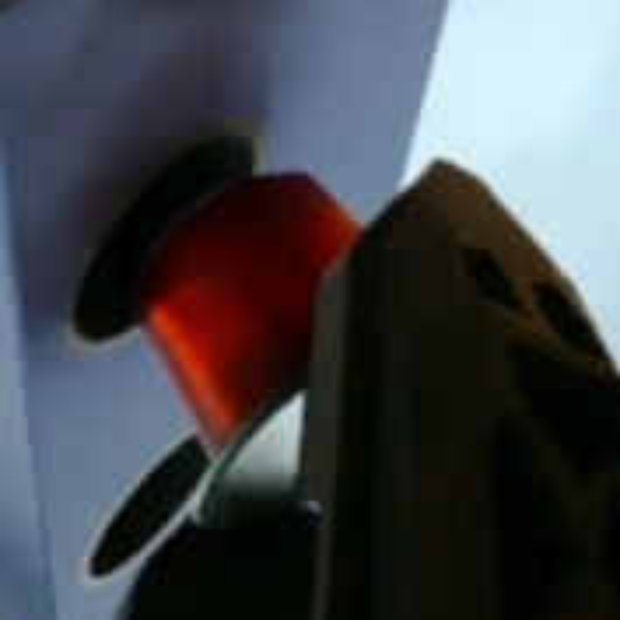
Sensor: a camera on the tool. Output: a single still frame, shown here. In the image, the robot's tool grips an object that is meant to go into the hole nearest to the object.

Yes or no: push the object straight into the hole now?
No. Tilt the object's rear end 13 degrees up in the image and 5 degrees away from the camera, pivoting on its leading end. Move the object 0.4 cm down in the image. Then guide it straight in.
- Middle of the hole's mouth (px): (168, 238)
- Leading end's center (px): (204, 220)
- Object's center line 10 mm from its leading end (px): (257, 289)
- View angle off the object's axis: 65 degrees
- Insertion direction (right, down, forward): [-0.78, -0.58, 0.23]
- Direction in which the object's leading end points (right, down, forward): [-0.61, -0.72, 0.34]
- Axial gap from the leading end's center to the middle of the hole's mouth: 0.2 cm
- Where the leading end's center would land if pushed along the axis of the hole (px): (192, 210)
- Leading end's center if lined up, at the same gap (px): (180, 248)
